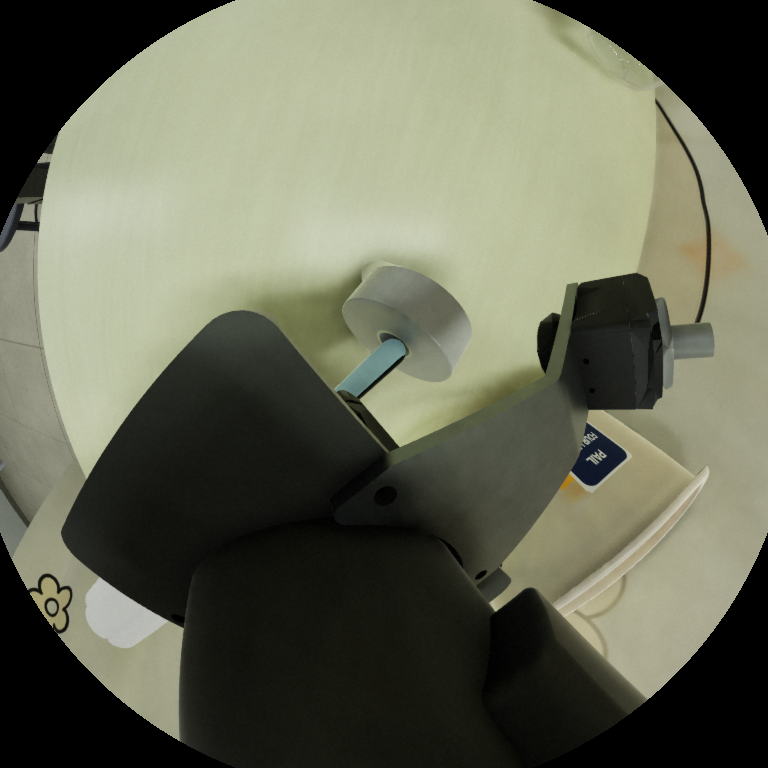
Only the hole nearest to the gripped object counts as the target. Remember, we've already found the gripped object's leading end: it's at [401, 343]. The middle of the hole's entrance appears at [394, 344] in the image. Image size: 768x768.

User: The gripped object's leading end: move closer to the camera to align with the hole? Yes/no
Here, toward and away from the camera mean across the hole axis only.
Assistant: no

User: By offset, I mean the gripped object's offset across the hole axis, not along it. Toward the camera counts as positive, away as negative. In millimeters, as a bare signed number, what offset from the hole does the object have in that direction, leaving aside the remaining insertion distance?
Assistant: 9.3

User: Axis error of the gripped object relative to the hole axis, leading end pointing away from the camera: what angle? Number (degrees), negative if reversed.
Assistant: 1.5

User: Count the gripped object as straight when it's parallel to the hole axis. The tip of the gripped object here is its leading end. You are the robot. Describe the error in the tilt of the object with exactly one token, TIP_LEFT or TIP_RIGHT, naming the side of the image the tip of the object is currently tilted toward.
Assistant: TIP_RIGHT

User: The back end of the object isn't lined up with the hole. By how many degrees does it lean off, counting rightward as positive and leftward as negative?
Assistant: -13.2°
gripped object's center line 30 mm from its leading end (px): [357, 382]
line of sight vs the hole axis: 68.2°
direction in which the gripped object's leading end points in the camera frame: [0.71, -0.65, 0.27]
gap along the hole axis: 1.1 mm
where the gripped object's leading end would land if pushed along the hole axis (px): [402, 342]
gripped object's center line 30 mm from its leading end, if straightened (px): [368, 392]
